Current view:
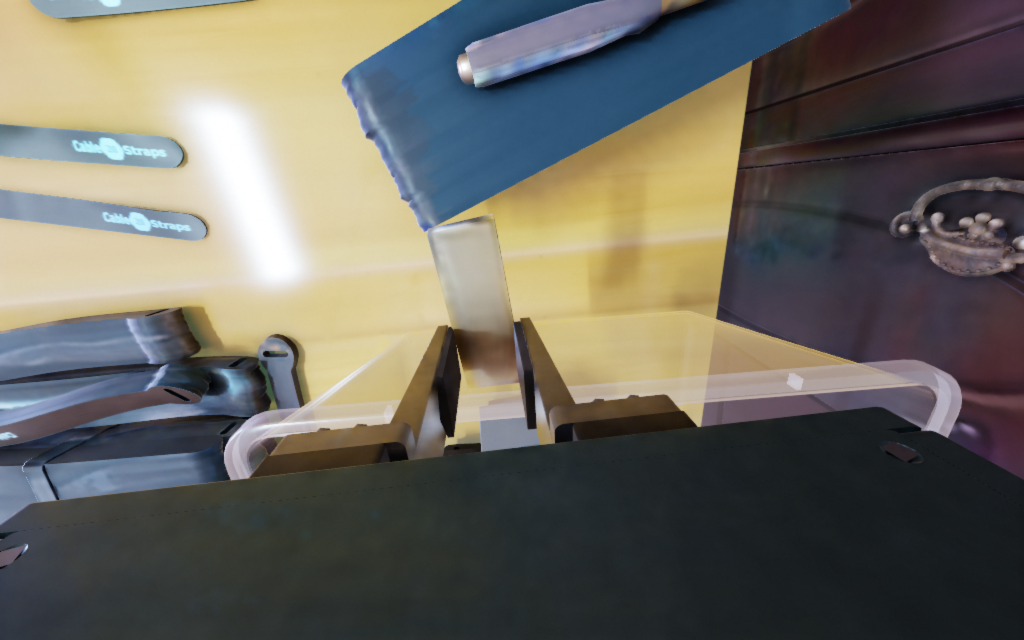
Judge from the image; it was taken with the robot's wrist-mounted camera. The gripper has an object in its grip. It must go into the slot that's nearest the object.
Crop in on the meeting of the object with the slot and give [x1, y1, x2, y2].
[320, 220, 640, 540]
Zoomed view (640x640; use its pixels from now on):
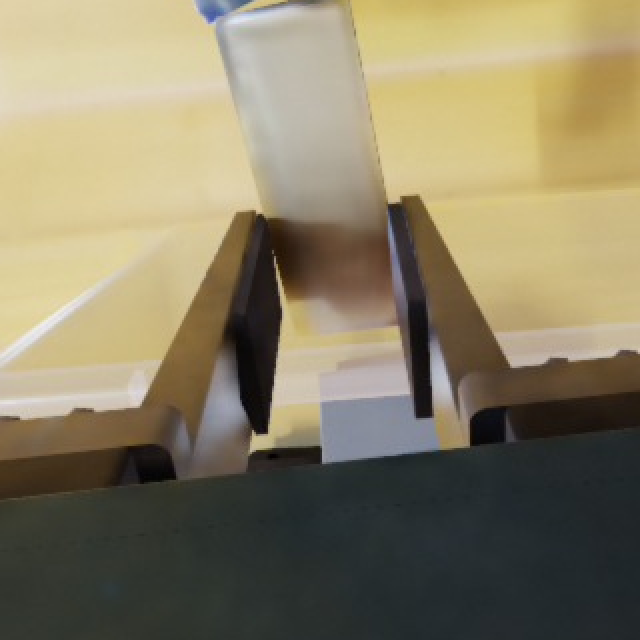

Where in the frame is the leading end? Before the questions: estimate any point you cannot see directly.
[353, 328]

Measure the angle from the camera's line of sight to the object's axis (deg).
38°

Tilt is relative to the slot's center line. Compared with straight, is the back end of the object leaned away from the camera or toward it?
Away from the camera

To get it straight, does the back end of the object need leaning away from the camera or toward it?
Toward the camera

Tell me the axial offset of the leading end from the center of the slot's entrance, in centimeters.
7.83 cm

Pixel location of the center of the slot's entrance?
[394, 466]

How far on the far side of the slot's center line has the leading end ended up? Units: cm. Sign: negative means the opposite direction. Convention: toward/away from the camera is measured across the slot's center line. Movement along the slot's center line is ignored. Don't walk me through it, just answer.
0.27

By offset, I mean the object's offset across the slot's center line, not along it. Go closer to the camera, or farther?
Closer.

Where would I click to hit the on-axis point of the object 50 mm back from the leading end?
[317, 169]

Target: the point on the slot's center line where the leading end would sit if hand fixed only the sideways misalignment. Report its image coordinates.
[344, 341]

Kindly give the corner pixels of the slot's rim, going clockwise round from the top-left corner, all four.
[344, 463], [441, 446], [445, 470], [346, 487]

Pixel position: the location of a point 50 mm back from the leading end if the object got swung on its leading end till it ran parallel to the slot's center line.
[302, 188]

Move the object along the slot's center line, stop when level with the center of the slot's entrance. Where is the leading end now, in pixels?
[400, 455]

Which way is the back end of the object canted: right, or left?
It's canted right.

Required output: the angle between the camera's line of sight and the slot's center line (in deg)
23°
